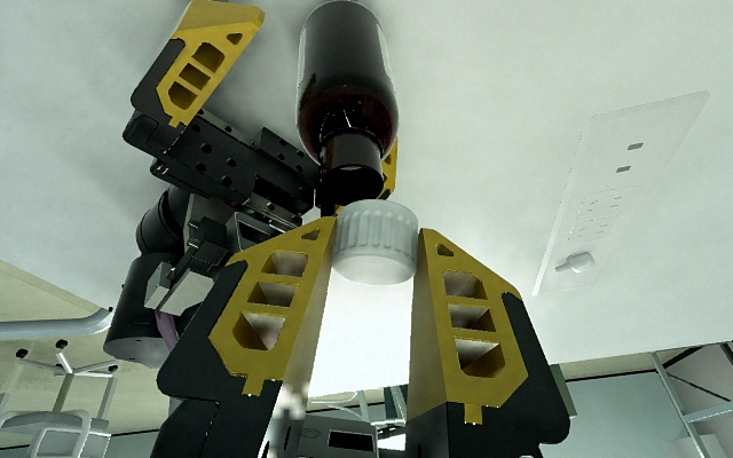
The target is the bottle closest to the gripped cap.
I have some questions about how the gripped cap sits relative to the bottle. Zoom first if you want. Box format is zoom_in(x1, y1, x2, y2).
zoom_in(240, 140, 450, 350)
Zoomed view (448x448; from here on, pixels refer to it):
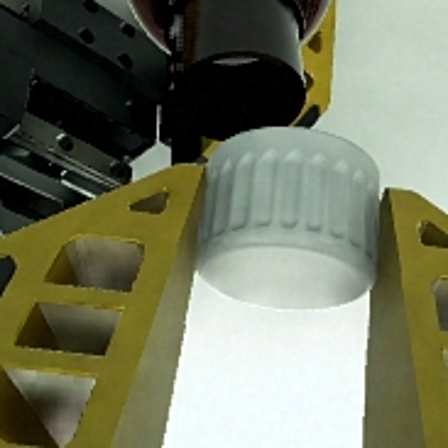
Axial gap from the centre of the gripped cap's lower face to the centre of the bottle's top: 20 mm
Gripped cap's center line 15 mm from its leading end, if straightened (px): (301, 249)
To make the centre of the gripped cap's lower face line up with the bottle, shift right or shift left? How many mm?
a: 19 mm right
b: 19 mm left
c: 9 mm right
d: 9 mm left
d
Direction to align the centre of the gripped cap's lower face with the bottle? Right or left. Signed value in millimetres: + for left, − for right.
9
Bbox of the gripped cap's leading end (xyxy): [207, 125, 380, 216]
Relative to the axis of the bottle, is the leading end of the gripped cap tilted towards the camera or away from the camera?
Towards
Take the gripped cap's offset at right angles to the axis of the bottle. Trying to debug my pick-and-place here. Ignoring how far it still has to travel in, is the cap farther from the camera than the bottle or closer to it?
Closer
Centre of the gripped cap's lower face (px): (293, 175)
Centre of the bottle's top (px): (238, 99)
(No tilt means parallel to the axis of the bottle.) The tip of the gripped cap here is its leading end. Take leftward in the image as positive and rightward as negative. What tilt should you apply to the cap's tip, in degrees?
10°
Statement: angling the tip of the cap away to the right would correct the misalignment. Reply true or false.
false
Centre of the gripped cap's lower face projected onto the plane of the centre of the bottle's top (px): (283, 89)
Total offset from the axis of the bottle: 9 mm
